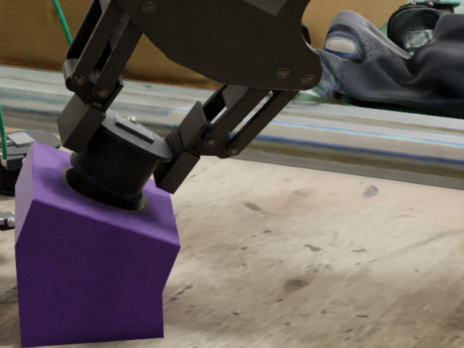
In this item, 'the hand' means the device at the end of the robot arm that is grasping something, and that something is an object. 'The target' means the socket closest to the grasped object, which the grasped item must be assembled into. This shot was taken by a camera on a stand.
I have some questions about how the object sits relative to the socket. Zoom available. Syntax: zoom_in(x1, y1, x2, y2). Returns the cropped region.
zoom_in(0, 40, 260, 300)
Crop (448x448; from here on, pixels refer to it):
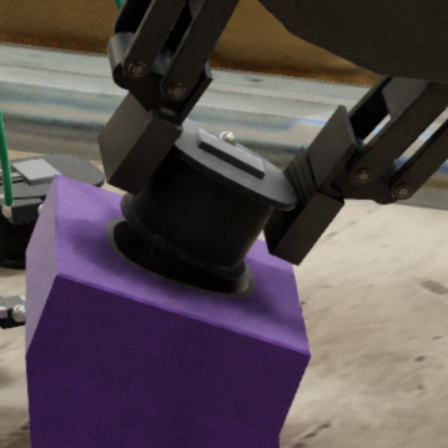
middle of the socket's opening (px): (180, 256)
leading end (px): (180, 238)
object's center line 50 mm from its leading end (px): (291, 48)
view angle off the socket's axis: 71°
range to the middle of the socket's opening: 72.6 cm
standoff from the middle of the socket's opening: 5.5 mm
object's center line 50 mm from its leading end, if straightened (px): (258, 37)
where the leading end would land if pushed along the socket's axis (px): (172, 260)
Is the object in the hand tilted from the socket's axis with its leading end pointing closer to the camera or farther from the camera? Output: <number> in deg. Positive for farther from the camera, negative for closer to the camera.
-4
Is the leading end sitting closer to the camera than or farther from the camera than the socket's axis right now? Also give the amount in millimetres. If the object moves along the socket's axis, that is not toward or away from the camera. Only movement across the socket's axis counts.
closer, 4.4 mm
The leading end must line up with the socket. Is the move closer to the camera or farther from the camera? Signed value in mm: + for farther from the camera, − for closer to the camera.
4.4
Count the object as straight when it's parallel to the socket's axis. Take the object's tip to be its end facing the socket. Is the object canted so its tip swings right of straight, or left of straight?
Left
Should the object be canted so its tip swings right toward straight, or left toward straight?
Right
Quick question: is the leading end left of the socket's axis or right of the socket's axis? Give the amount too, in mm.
left, 1.4 mm
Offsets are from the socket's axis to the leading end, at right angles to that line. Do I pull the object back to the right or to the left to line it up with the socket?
right
